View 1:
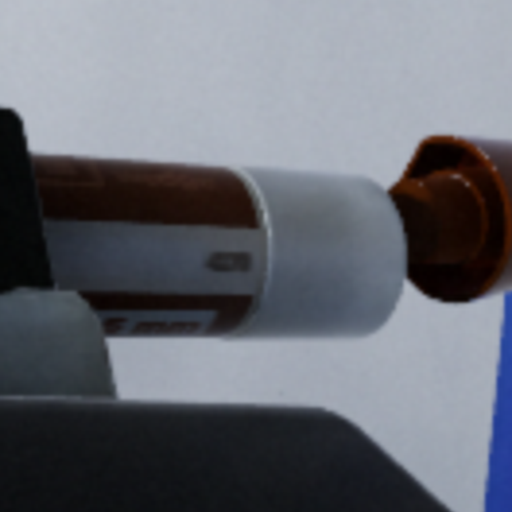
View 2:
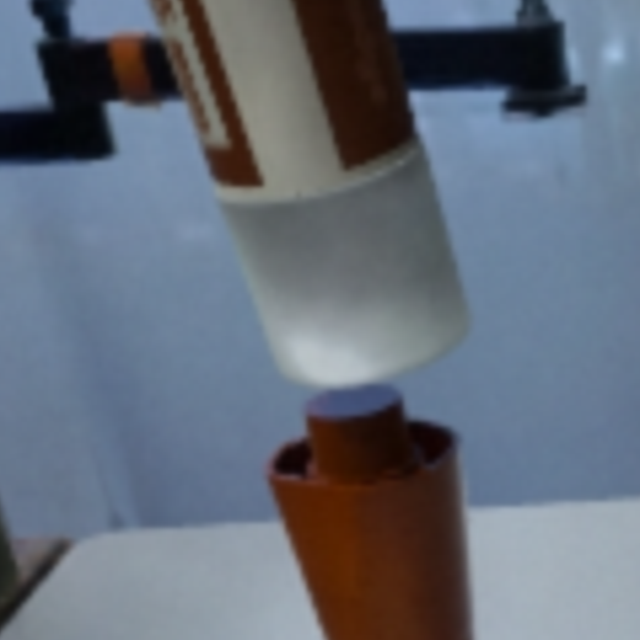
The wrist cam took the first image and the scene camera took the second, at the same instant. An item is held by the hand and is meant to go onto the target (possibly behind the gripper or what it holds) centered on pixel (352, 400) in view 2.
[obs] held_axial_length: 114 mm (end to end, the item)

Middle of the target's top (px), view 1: (408, 221)
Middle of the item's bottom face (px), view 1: (352, 255)
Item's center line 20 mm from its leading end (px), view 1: (191, 250)
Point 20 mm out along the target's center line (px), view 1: (261, 233)
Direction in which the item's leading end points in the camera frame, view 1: [0.92, 0.08, 0.39]
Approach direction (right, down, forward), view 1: [0.88, -0.01, 0.47]
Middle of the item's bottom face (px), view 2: (376, 345)
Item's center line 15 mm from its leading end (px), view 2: (324, 179)
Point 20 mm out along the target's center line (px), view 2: (305, 179)
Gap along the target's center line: 5.7 mm
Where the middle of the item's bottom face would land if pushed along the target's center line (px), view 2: (388, 405)
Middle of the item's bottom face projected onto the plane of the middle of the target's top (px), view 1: (392, 252)
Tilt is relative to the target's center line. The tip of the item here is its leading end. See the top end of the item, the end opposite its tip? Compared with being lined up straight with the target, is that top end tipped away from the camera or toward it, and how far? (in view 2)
Toward the camera, 4 degrees.
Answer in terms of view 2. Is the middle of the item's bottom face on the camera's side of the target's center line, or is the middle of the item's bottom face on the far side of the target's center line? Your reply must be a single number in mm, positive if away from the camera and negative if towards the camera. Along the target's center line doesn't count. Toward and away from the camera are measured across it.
-3.0
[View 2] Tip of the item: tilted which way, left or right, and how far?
6° to the right
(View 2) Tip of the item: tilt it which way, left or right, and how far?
6° to the left
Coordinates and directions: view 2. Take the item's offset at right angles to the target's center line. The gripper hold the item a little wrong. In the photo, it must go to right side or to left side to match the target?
Left side
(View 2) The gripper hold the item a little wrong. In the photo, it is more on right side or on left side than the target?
Right side
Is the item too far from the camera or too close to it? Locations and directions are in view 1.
Too far from the camera, by 3.0 mm.
